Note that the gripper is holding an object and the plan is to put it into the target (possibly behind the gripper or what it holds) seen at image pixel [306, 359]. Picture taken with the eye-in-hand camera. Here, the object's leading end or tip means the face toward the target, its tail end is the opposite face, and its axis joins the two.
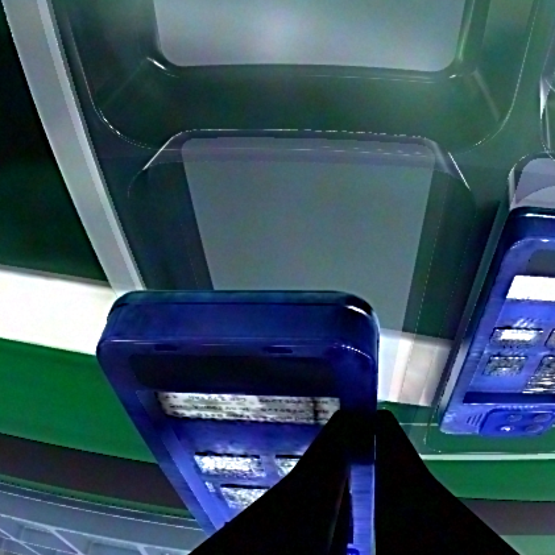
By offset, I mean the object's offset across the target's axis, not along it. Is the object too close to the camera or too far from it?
Too close
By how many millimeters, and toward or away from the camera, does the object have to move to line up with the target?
9 mm away from the camera.
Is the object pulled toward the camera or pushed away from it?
pulled
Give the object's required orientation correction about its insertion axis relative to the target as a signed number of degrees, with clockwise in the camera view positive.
3.1°
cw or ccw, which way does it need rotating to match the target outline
cw
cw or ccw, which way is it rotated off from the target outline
ccw
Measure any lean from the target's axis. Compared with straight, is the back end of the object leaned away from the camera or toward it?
Toward the camera
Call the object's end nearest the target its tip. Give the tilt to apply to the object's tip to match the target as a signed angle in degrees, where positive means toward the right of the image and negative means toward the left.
-1.7°
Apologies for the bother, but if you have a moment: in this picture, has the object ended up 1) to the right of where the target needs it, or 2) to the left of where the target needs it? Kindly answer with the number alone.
2
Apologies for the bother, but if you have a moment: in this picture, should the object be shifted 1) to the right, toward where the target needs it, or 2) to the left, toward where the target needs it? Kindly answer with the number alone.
1
